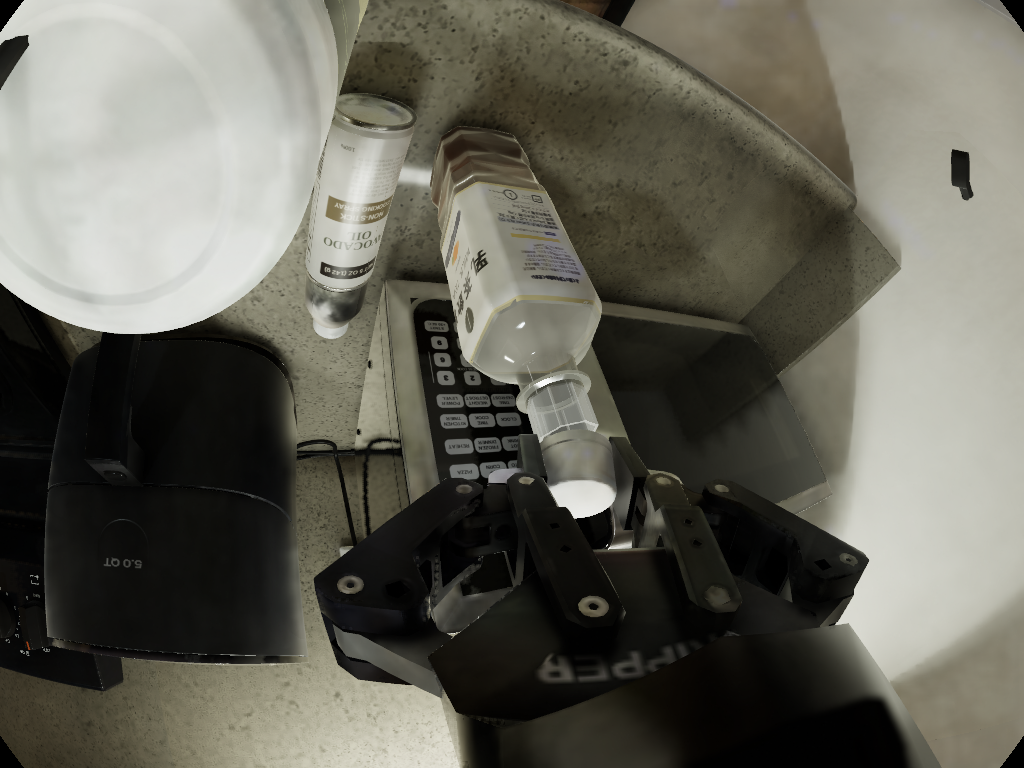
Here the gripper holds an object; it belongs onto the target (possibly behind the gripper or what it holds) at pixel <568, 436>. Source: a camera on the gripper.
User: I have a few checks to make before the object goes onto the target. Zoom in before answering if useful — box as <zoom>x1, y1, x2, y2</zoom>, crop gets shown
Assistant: <zoom>510, 380, 650, 520</zoom>
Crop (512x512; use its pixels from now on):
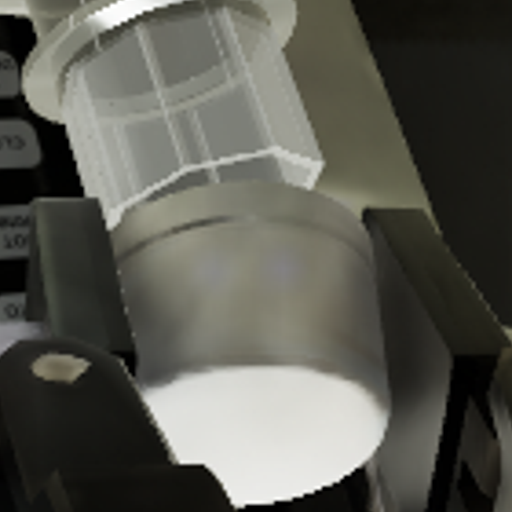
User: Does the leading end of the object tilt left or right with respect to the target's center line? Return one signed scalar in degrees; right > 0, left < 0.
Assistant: 9
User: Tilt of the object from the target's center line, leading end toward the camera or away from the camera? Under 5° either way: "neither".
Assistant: away
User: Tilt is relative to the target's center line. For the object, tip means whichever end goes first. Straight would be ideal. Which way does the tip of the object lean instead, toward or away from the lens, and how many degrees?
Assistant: Away from the lens, 19°
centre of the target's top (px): (212, 207)
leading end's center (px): (229, 271)
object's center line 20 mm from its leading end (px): (245, 427)
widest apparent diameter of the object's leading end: 289 px
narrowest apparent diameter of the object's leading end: 170 px
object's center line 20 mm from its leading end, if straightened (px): (283, 442)
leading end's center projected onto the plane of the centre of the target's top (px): (209, 209)
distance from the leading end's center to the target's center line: 0.5 mm
